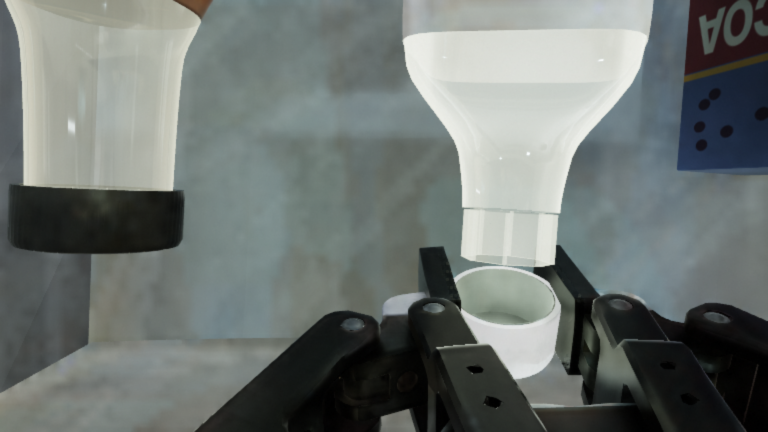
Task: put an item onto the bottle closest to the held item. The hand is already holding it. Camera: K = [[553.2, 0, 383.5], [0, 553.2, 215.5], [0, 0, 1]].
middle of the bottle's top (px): (506, 260)
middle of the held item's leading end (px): (503, 294)
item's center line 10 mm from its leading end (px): (500, 324)
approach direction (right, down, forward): [0.06, -1.00, -0.05]
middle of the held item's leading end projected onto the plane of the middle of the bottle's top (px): (505, 261)
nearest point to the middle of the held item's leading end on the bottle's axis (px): (504, 292)
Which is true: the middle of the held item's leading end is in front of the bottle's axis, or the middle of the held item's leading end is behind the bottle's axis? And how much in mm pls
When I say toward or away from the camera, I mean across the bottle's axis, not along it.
Hard to tell from this view: somewhere between 10.0 mm in front and 1.0 mm behind. A closer look or another angle would help.
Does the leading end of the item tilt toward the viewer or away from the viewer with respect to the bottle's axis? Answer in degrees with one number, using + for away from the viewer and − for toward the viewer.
-23
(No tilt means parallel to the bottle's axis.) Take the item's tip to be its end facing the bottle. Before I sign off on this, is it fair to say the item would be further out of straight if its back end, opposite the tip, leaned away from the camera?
Yes
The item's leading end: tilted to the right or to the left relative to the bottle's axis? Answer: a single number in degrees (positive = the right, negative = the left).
1
